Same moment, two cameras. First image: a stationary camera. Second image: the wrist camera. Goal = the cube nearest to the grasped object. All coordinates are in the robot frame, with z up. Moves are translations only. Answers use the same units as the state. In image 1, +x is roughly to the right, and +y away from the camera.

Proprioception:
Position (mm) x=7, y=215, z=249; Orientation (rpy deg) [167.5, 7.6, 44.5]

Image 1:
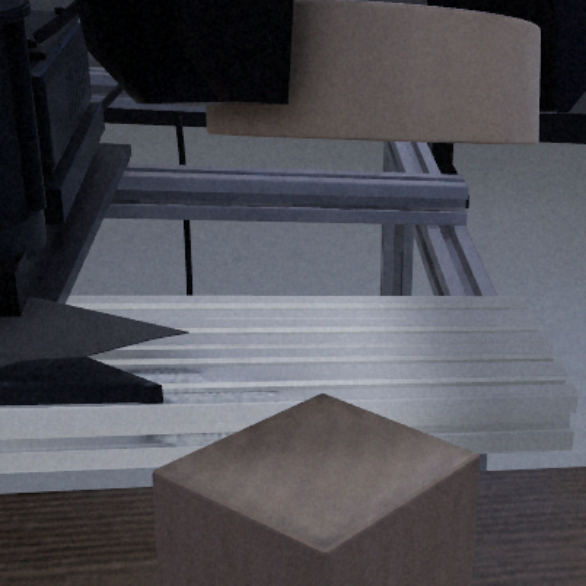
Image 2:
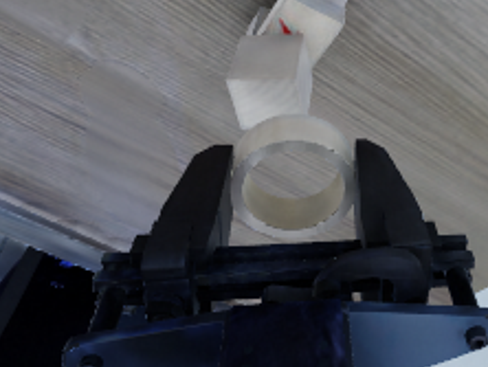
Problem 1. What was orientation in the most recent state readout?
[167.5, 7.6, 44.5]
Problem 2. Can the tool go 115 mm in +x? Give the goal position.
x=122, y=215, z=249
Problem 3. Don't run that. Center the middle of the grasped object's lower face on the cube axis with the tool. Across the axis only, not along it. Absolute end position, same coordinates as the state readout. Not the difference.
x=2, y=196, z=249
